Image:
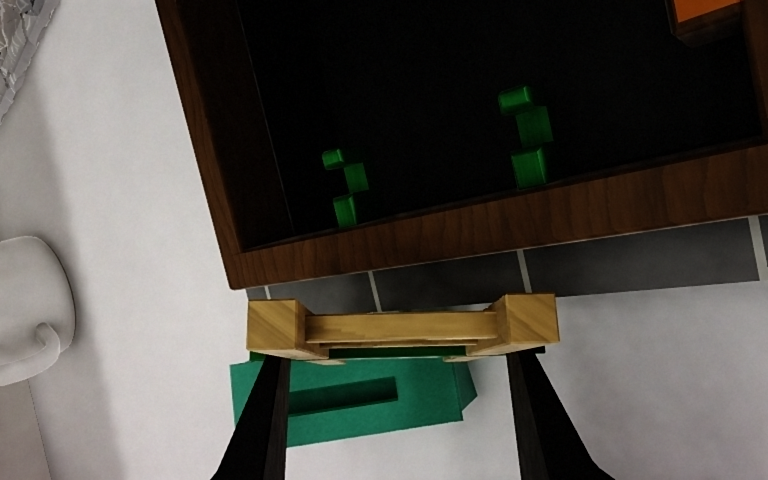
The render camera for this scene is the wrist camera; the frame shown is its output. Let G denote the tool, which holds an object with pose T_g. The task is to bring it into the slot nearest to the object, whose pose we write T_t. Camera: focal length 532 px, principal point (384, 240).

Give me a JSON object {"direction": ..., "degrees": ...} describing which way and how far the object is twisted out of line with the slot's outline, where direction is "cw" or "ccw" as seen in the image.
{"direction": "cw", "degrees": 7}
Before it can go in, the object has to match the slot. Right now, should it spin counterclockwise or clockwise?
counterclockwise
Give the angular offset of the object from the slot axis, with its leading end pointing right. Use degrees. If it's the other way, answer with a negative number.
0
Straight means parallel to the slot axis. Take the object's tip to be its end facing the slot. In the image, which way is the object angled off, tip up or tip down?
Tip down
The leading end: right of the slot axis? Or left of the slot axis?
Right
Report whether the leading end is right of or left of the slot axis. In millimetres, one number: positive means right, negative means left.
20.7
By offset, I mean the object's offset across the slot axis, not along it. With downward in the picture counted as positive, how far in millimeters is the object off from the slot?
-14.8 mm
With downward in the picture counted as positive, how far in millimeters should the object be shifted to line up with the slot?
+14.8 mm
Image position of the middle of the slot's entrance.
(328, 398)
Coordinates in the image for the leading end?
(394, 351)
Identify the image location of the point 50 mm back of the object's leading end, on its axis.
(397, 340)
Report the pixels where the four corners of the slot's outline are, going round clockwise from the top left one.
(259, 396), (394, 375), (398, 400), (261, 421)
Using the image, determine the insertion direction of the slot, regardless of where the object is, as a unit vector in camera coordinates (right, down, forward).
[0.01, 0.20, 0.98]
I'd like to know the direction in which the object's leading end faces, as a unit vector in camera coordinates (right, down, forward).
[0.01, 0.25, 0.97]
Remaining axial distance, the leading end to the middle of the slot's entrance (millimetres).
Hard to tell when looking along the axis: probably 6 to 25 mm. A look from the side would help.
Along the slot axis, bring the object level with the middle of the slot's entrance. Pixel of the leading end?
(393, 351)
